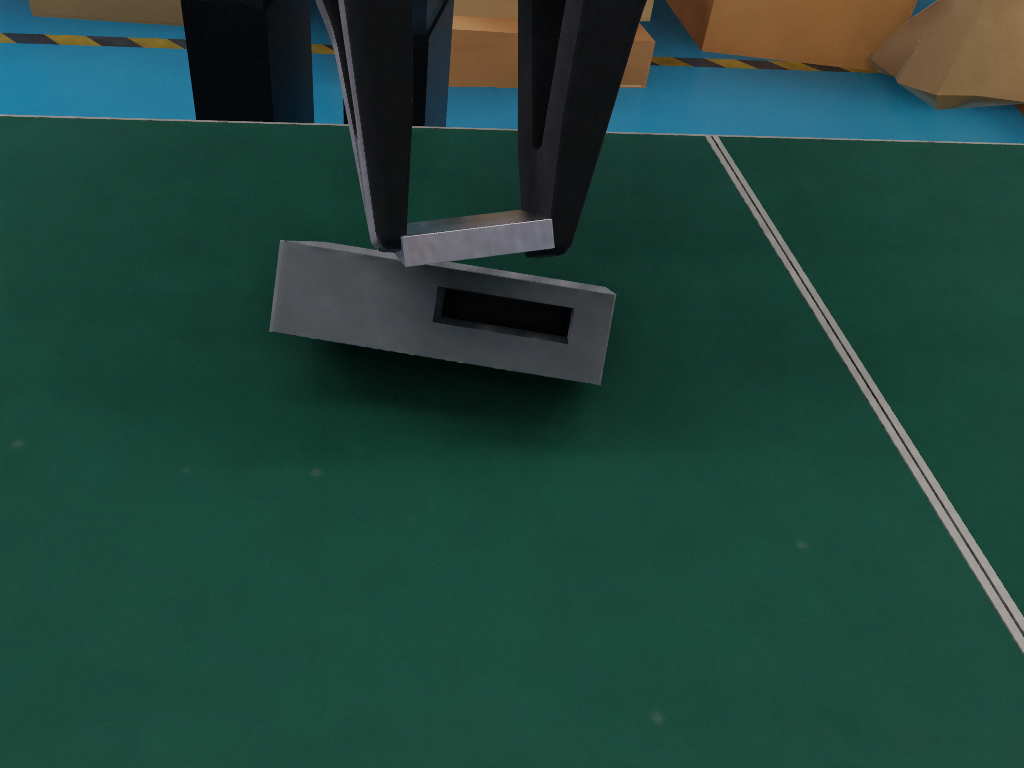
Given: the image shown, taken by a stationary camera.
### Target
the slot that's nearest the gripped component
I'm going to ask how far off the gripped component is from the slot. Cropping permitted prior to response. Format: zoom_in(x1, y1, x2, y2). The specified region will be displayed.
zoom_in(260, 20, 670, 430)
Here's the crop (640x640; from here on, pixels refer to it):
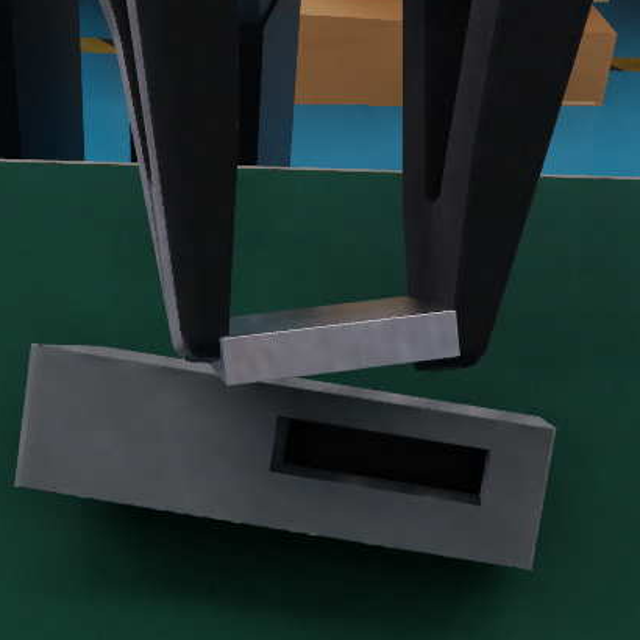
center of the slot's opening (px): (379, 460)
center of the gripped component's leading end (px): (307, 328)
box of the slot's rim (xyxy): [269, 415, 491, 506]
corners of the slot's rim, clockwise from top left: (277, 415), (491, 450), (481, 506), (269, 471)
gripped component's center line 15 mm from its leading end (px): (333, 342)
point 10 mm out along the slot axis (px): (374, 468)
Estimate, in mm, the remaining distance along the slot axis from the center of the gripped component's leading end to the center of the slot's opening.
Can't tell exactly from nearly end-on: probably 0 to 9 mm. A look from the side would help.
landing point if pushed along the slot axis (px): (312, 329)
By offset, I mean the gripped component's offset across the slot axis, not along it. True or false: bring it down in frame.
True
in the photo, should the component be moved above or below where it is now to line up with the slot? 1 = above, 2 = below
2
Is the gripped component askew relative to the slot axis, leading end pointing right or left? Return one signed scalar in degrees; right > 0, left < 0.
-14.2
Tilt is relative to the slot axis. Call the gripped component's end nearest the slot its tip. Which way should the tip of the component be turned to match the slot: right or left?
Right
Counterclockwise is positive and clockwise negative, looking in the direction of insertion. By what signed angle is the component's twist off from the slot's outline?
+15.3°
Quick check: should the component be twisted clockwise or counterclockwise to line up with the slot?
clockwise
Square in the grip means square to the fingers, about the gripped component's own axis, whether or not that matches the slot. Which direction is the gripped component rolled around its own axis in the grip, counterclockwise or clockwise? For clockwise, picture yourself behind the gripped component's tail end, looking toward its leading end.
counterclockwise
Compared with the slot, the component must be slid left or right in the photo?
Right
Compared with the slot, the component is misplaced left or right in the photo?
Left
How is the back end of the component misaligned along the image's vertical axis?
Tilted down
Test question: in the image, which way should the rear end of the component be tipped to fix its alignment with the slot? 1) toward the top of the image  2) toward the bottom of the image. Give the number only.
1
